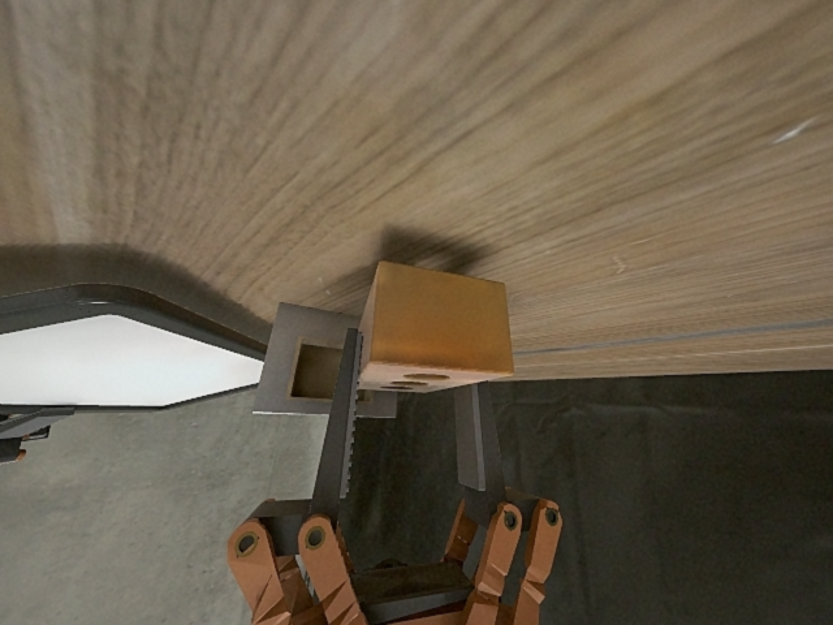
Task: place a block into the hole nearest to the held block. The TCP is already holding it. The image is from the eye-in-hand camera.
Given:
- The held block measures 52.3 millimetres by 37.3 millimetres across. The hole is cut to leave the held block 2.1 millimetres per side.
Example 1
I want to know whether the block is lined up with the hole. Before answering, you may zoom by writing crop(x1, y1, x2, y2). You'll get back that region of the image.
crop(220, 150, 550, 480)
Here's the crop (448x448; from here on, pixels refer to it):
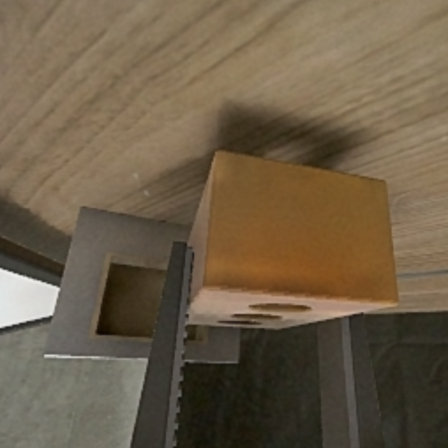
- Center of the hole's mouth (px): (157, 299)
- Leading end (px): (232, 289)
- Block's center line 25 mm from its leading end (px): (243, 280)
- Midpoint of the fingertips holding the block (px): (262, 253)
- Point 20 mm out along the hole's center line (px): (163, 294)
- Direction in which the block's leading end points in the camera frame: [-0.29, 0.34, 0.90]
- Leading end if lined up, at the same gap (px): (168, 291)
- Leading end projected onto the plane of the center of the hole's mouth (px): (214, 296)

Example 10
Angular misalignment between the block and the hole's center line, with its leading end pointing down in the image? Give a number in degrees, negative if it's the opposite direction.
1.1

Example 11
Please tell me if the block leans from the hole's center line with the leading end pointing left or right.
Right

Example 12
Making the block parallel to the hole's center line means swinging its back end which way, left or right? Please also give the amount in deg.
7.7° right

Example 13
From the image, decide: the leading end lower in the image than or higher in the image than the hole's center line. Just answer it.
Higher

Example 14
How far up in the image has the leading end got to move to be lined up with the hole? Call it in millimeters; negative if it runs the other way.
-3
